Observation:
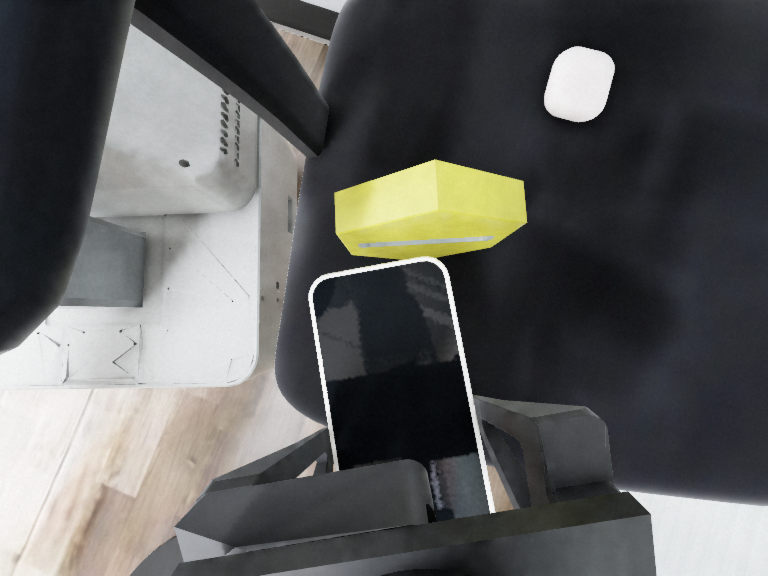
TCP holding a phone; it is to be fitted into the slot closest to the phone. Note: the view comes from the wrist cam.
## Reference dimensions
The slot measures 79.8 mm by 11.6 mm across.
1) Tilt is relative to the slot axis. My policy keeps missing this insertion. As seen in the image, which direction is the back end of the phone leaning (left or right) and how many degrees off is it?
Right, 7 degrees
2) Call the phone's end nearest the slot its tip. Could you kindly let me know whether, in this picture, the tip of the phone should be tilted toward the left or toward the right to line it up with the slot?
The tip should be tilted toward the right.
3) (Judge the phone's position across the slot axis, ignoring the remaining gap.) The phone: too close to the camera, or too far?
Too close
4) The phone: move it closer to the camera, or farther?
Farther
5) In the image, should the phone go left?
No
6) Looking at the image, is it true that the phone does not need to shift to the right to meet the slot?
No
